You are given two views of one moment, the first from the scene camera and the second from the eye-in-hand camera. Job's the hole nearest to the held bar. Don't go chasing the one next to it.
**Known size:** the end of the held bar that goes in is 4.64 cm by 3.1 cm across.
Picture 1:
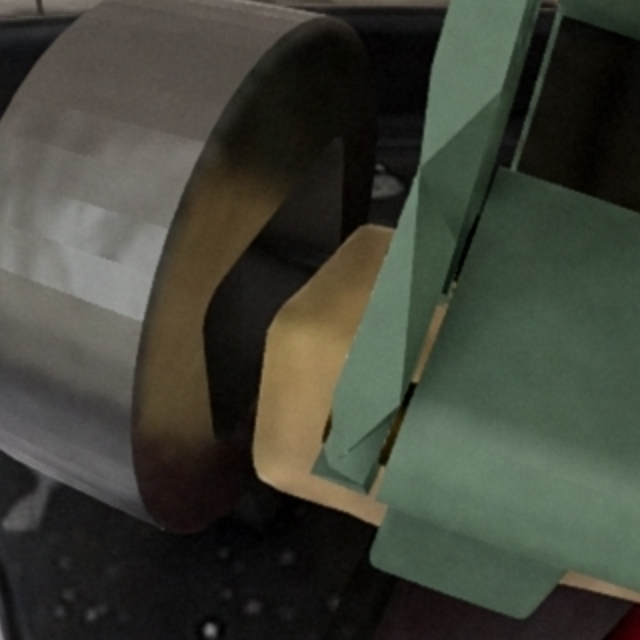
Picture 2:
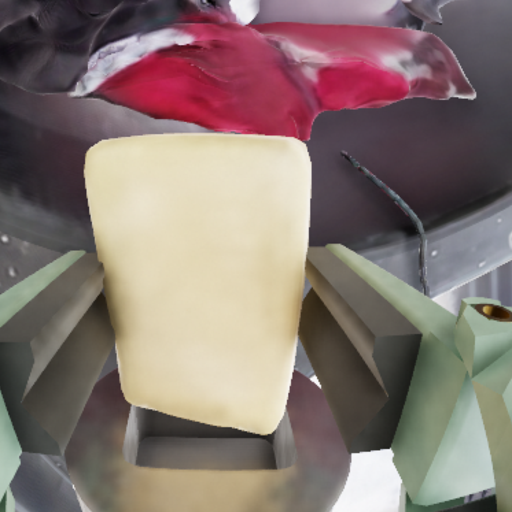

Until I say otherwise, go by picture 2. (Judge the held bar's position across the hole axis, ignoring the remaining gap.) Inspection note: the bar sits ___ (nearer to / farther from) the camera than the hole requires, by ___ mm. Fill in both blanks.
Farther from, 9.9 mm
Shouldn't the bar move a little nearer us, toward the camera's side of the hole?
Yes
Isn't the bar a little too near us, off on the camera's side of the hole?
No
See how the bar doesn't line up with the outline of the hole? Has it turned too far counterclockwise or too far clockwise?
clockwise
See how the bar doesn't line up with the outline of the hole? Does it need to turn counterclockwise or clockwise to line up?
counterclockwise
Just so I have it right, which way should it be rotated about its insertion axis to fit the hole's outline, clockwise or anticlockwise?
Anticlockwise
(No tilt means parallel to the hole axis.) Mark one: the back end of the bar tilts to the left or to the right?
left
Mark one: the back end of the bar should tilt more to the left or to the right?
right
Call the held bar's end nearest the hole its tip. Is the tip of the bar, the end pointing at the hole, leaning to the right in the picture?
Yes
